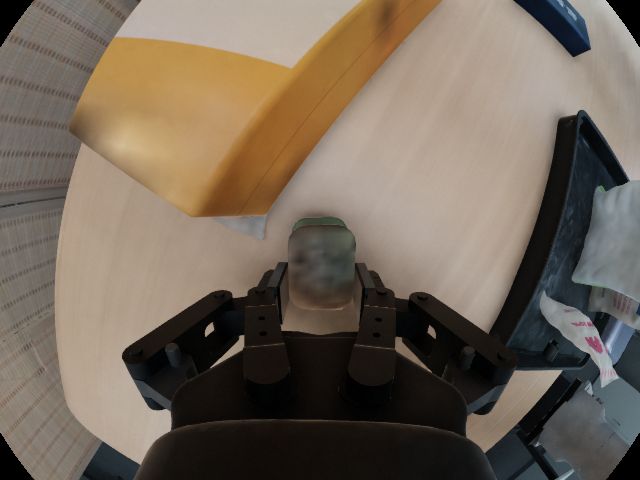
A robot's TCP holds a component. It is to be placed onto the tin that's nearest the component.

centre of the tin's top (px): [319, 255]
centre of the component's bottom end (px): [321, 268]
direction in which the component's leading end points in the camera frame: [0.02, -0.23, 0.97]
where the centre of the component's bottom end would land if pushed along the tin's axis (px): [319, 255]
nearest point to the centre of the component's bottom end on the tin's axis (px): [321, 268]
